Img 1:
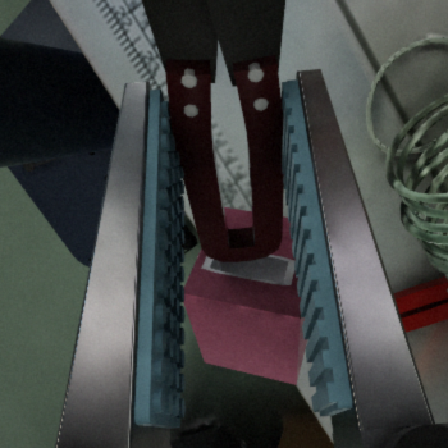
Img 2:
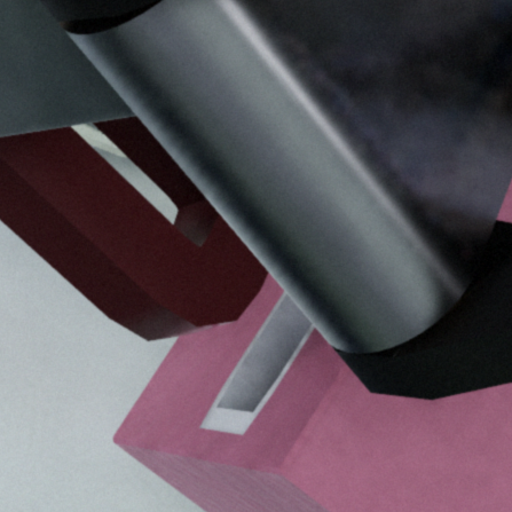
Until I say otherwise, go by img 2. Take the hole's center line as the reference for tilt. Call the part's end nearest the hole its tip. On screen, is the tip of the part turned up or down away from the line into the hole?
down
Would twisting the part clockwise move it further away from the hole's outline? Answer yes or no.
No
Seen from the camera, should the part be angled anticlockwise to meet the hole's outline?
No
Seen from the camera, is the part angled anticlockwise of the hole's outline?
Yes
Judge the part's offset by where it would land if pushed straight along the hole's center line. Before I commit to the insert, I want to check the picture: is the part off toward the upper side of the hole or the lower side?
It's off toward the lower side in the picture.
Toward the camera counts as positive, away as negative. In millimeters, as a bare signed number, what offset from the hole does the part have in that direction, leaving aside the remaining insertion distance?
0.7
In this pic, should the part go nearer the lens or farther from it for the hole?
Farther
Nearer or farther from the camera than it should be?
nearer
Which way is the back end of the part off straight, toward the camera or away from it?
Toward the camera, by 5°.
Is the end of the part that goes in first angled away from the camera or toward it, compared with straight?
away
